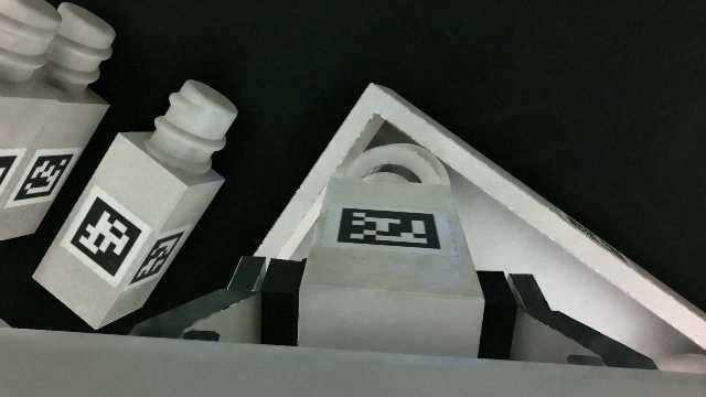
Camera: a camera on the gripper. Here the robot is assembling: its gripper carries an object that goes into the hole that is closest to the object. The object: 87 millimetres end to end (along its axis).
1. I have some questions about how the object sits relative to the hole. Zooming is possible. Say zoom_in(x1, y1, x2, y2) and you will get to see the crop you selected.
zoom_in(210, 140, 440, 370)
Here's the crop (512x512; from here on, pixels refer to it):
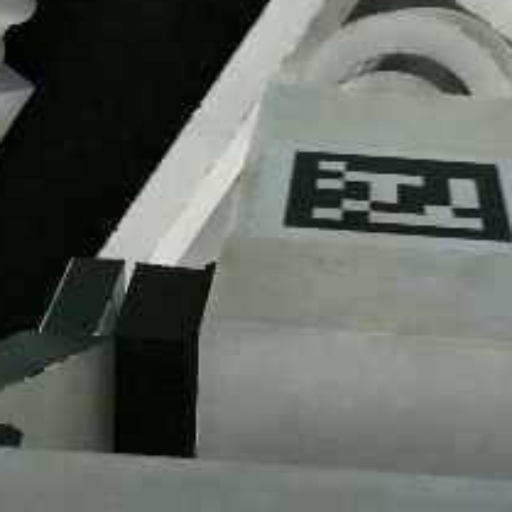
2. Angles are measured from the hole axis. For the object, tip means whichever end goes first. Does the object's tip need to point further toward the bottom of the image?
Yes
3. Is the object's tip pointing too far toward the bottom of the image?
No
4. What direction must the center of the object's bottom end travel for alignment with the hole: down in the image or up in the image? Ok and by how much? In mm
0.2 mm down
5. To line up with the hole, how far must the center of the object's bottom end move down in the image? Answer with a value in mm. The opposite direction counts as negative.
0.2
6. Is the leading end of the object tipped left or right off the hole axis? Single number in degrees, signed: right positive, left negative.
-10
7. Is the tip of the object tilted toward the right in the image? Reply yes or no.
no
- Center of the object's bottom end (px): (388, 142)
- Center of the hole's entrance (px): (406, 140)
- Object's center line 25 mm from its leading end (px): (388, 212)
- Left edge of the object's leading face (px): (311, 144)
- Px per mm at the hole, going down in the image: 7.4
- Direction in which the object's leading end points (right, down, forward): [0.04, -0.31, 0.95]
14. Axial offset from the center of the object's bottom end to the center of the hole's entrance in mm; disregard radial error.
Unclear from nearly end-on: roughly 0 to 12 mm. A look from the side would help.
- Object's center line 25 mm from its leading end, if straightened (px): (349, 166)
